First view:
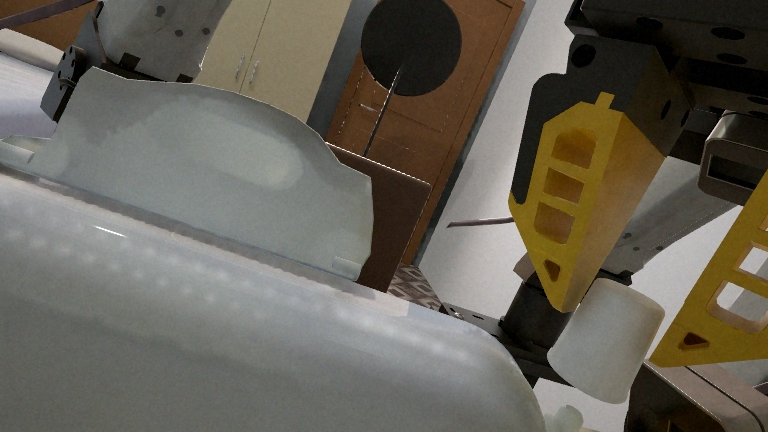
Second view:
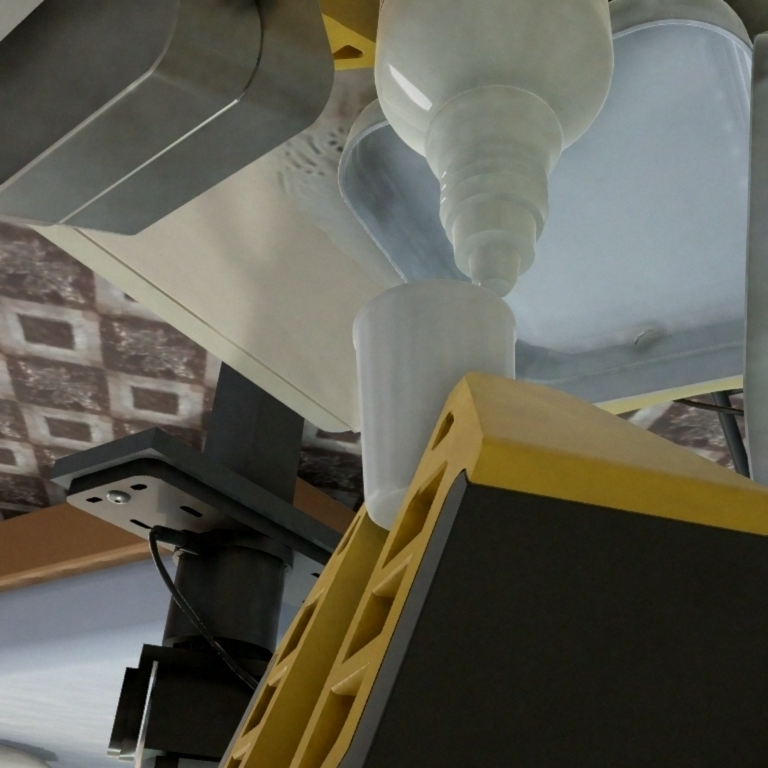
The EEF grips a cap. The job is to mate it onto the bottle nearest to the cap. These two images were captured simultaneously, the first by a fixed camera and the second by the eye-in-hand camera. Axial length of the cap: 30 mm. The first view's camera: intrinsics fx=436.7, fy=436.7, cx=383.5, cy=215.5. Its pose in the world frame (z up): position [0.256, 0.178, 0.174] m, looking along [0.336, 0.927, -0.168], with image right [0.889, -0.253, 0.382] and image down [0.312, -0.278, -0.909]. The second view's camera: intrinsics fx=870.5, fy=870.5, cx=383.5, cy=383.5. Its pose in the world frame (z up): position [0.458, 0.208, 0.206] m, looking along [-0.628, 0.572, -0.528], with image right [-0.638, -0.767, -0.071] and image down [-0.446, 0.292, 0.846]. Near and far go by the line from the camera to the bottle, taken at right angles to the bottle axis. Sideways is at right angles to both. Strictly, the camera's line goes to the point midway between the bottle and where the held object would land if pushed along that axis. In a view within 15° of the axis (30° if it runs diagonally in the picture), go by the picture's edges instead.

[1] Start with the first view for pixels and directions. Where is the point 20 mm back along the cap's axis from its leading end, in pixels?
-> (614, 322)

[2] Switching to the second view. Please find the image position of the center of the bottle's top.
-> (494, 288)

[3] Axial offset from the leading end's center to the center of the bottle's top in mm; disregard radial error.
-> 8.1 mm

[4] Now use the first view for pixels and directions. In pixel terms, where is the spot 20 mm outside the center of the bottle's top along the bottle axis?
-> (605, 353)

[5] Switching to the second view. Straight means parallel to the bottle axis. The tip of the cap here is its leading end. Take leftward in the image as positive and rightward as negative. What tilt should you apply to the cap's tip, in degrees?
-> -4°

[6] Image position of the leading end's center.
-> (434, 328)

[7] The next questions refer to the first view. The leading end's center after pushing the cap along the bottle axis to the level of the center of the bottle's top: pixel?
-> (572, 398)

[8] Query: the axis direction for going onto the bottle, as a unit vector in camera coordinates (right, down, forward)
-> [-0.38, 0.91, 0.17]

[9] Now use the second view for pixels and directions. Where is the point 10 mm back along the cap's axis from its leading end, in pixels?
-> (436, 384)

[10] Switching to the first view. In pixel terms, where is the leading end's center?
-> (584, 376)

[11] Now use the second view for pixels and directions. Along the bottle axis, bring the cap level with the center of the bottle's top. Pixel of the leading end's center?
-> (436, 286)

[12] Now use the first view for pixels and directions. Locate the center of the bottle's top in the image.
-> (574, 410)

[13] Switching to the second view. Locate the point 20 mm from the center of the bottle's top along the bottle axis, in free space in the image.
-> (493, 398)
